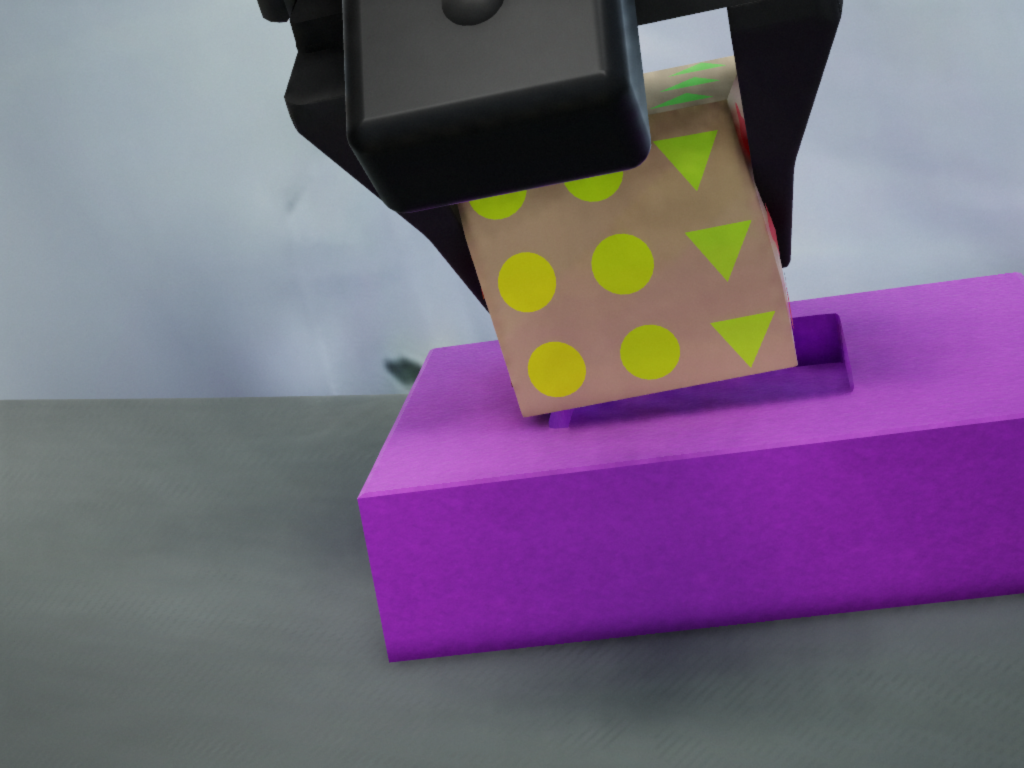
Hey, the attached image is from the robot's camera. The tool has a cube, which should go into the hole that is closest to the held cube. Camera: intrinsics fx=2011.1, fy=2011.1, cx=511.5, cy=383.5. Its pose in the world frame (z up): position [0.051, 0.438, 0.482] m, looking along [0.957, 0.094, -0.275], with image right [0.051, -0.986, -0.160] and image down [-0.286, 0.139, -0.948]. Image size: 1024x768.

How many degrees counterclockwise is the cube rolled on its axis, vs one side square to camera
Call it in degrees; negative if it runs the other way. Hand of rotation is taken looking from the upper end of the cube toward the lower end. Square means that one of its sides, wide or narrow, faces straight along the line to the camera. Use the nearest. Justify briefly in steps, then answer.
Across its lower end, its midline runs from (531, 378) to (792, 328)
Square to the camera, that would run from (530, 381) to (791, 326)
So it's rolled about 4° clockwise
Answer: -4
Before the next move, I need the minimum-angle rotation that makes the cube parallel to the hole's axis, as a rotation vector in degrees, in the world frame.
[4, 0, 0]
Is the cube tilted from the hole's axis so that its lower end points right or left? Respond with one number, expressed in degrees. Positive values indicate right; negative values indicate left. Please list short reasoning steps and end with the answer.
Lower end at (660, 353)
30 mm back along its center line: (631, 219)
If it were straight, that would be at (640, 218)
The difference has a component of 8.7 px left
At about 4.76 px/mm, that's 8.7 / 4.76 = 1.8 mm
Its upper end leans asin(1.8 / 30) = 3° that way, so its lower end points right
Answer: 3
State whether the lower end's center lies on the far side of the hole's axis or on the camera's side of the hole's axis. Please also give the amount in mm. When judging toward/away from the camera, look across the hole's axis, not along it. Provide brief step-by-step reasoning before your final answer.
Lower end at (660, 353), hole at (701, 367)
Gap along the axis ≈ 4.1 mm
Pushed straight in, it lands at (663, 372)
Its miss has a component of 1.1 px away from the camera
Scale that way ≈ 1.31 px/mm
Offset = 1.1 / 1.31 = 0.8 mm
Answer: far side, 0.8 mm
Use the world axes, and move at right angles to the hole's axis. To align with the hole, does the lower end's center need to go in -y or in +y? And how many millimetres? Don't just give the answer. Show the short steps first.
Move right ≈ 8.2 mm, along [0.01, -1.00, 0.00]
Move away from the camera ≈ -0.8 mm, along [1.00, 0.01, 0.00]
y: 8.2 × -1.0 + -0.8 × 0.01 = -8.2 mm
Answer: -y, 8.2 mm
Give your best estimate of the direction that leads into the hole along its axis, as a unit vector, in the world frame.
[0.00, 0.00, -1.00]
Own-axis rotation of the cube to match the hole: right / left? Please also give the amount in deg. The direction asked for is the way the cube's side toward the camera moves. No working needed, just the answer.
0 deg
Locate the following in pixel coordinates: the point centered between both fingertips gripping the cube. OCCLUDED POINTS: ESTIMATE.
(641, 280)
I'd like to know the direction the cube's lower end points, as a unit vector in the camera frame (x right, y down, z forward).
[0.22, 0.94, 0.27]
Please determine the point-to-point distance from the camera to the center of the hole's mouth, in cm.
43.4 cm
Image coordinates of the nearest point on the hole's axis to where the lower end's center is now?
(698, 349)
